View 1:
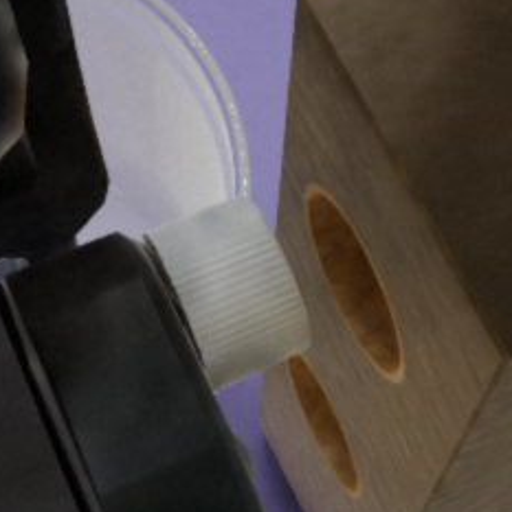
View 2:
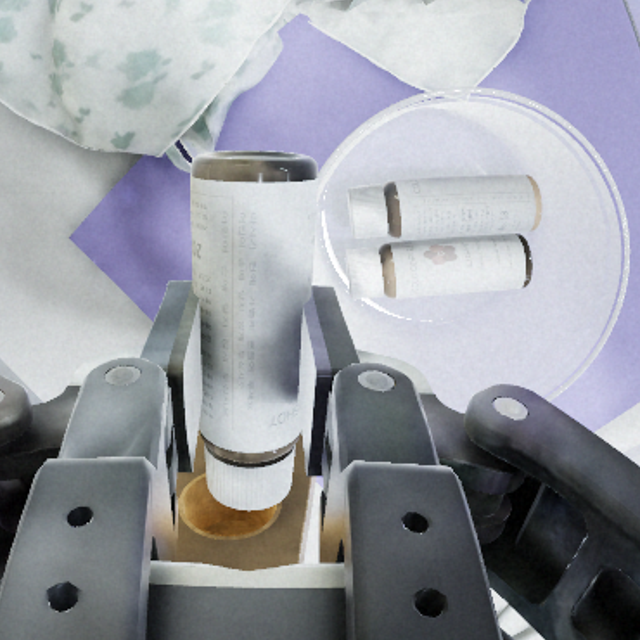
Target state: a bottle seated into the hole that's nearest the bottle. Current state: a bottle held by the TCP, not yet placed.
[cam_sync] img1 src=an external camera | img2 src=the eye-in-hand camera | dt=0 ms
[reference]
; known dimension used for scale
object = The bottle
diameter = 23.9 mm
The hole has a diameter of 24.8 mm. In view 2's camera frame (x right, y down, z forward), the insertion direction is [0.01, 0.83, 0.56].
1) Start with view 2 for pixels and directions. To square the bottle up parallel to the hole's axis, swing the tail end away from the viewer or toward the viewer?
Toward

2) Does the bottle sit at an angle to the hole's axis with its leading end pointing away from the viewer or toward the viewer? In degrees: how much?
Toward, 2°

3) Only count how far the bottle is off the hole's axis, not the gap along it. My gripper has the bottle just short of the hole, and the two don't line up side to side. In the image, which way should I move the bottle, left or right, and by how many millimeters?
Left, 5.1 mm

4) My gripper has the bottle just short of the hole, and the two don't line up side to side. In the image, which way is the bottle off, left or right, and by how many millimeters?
Right, 5.1 mm

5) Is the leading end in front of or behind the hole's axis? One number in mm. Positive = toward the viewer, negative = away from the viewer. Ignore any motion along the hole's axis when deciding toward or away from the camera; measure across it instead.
1.7

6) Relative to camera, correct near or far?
Far

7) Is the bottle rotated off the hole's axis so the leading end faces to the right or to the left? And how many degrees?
Left, 1°
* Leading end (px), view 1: [277, 270]
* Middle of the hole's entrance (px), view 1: [352, 283]
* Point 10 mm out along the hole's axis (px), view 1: [280, 315]
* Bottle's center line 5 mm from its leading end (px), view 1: [241, 285]
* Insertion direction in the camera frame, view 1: [0.90, -0.38, 0.23]
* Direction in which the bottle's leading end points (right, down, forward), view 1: [0.90, -0.38, 0.19]
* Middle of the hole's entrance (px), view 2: [229, 501]
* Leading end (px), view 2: [249, 483]
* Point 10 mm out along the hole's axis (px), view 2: [228, 473]
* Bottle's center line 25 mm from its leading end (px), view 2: [250, 398]
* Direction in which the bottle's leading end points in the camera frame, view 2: [-0.01, 0.84, 0.54]
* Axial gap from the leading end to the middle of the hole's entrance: 7.8 mm
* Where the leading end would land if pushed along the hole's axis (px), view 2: [249, 505]
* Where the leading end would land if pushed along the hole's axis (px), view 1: [333, 245]

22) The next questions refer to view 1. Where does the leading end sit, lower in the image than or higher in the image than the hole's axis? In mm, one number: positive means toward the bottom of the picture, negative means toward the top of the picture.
-5.3

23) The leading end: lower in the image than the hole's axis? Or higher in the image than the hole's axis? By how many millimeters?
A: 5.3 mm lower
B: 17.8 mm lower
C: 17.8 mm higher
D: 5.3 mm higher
D
